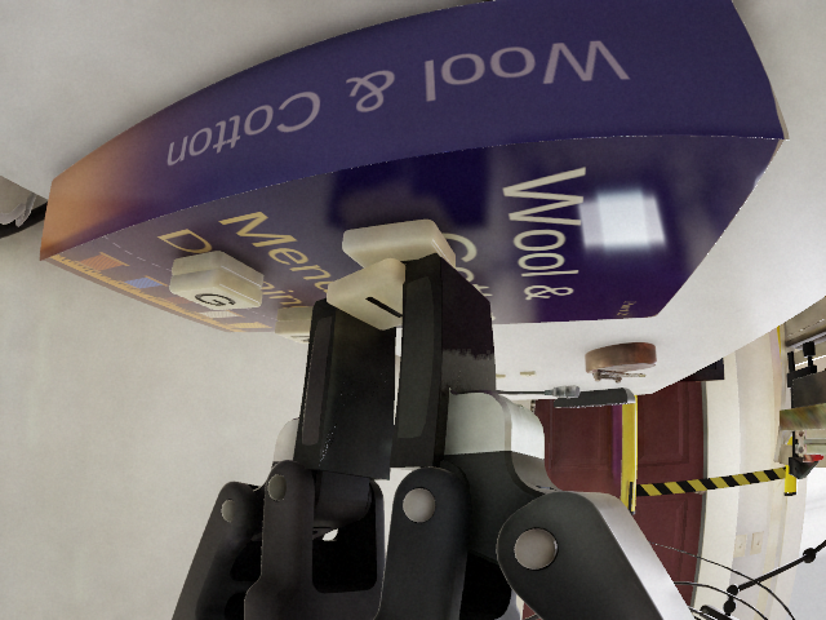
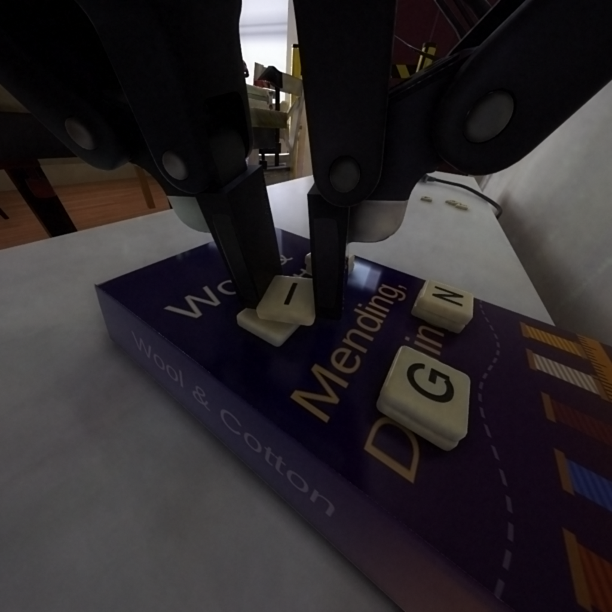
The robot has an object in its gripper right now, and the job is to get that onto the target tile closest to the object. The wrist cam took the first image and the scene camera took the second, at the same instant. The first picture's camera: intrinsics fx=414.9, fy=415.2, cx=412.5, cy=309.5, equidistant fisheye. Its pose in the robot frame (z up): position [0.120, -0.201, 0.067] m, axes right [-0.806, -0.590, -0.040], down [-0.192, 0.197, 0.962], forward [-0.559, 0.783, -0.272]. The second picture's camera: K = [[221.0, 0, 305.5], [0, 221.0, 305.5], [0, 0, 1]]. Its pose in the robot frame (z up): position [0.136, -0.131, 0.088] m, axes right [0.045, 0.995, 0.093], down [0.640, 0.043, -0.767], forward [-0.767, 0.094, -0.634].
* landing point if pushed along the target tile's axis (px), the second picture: (291, 310)
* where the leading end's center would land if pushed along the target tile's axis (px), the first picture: (387, 272)
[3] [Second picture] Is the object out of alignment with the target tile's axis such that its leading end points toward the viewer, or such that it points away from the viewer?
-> away
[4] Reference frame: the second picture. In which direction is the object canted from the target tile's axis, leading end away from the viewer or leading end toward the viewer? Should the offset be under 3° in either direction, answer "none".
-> away
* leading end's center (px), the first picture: (386, 289)
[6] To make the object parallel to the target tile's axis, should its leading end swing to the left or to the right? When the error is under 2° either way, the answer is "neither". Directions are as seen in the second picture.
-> left
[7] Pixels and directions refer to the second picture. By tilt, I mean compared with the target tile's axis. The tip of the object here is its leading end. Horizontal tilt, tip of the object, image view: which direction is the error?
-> Right
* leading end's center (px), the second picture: (292, 302)
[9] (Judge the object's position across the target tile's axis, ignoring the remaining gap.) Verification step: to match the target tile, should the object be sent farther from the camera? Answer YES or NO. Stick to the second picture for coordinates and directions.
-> NO
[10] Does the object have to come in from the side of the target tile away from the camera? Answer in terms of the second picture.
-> Yes
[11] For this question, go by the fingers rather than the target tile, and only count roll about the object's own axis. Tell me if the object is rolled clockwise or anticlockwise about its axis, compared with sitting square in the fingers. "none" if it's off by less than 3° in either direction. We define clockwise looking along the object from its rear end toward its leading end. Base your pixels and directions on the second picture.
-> none
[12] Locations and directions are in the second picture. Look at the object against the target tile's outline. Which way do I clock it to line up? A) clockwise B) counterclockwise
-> A
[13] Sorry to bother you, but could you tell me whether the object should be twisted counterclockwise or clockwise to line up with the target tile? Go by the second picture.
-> Clockwise
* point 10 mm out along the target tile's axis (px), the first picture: (398, 309)
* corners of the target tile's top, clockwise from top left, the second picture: (233, 315), (269, 289), (309, 308), (278, 340)
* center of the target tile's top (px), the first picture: (401, 263)
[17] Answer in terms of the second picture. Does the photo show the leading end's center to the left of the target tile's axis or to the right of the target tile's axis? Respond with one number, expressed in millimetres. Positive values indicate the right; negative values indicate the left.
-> +6.6
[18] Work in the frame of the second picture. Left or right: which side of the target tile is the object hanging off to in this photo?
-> right
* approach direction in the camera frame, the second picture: [-0.09, 0.77, 0.63]
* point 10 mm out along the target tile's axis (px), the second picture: (273, 289)
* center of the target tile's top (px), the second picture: (273, 311)
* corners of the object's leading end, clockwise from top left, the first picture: (324, 284), (392, 255), (447, 294), (382, 316)
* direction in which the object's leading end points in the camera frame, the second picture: [0.06, 0.70, 0.71]
